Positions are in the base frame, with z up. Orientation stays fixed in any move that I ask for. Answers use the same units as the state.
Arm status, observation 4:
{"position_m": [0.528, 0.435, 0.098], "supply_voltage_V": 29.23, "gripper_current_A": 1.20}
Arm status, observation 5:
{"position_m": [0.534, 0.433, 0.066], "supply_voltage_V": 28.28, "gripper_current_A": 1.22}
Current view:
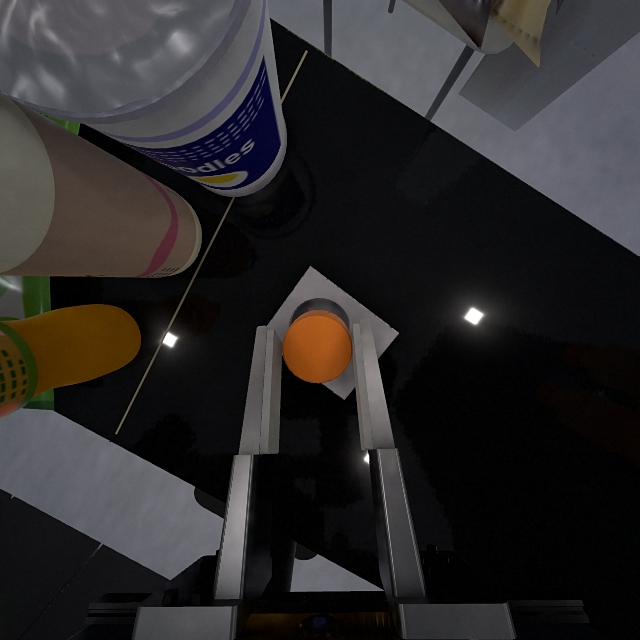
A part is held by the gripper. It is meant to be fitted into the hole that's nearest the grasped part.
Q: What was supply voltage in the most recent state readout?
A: 28.28 V
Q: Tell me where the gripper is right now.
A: [0.534, 0.433, 0.066]
